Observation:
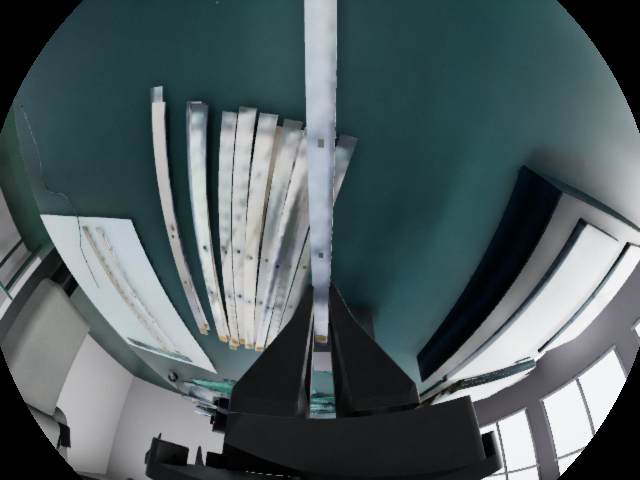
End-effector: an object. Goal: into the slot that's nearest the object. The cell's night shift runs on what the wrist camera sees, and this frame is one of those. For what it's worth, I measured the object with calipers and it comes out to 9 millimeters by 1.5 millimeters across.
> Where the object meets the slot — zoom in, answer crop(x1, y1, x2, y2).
crop(270, 320, 370, 420)
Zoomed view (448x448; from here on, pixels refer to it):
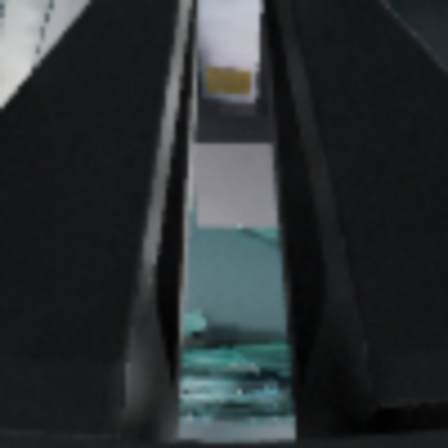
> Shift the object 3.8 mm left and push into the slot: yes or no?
No. That move goes the wrong way. Tilt the object's tail end 3 deg away from the camera, pivoting on its leading end. Twist it 5 deg counterclockwise, as seen from its tail end. Move the object 3.8 mm right. Then push it straight in.
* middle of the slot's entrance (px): [250, 108]
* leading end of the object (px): [228, 97]
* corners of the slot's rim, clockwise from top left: [221, 101], [280, 102], [280, 115], [221, 114]
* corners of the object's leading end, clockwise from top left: [202, 91], [255, 96], [255, 103], [202, 98]
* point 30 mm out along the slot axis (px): [253, 19]
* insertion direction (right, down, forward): [0.00, 0.80, 0.61]
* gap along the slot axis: 3.8 mm
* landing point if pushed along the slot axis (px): [228, 107]
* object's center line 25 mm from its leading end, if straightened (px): [228, 22]
